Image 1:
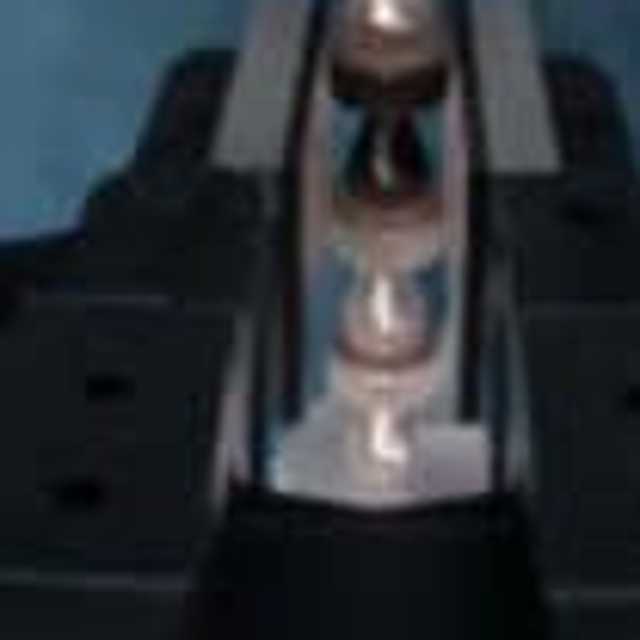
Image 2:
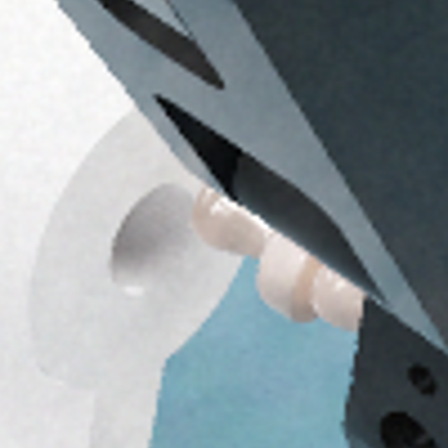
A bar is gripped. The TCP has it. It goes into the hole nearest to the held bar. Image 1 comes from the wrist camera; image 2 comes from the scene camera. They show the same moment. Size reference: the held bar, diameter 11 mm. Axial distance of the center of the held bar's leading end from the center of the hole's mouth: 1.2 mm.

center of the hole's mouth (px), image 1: [447, 465]
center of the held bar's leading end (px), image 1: [382, 467]
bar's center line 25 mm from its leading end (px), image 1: [386, 262]
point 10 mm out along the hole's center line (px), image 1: [450, 392]
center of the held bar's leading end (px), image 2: [207, 200]
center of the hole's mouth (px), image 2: [153, 238]
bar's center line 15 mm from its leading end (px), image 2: [320, 271]
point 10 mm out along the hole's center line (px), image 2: [227, 282]
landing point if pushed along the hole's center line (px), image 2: [198, 194]
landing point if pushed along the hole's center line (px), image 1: [382, 476]
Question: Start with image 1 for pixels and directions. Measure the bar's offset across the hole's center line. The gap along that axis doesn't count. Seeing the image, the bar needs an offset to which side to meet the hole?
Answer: The right
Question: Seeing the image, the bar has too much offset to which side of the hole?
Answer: The left
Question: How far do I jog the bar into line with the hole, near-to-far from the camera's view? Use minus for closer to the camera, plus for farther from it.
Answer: +2 mm
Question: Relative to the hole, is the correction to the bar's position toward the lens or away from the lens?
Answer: Away from the lens
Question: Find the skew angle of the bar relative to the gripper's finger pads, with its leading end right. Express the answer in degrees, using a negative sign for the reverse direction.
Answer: 0
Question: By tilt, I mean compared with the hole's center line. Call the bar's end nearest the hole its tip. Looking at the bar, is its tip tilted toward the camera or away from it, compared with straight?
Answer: toward
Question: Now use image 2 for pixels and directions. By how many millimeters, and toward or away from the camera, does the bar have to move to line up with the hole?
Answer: 3 mm toward the camera.
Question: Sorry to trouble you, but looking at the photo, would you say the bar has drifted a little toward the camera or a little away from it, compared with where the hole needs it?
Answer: away
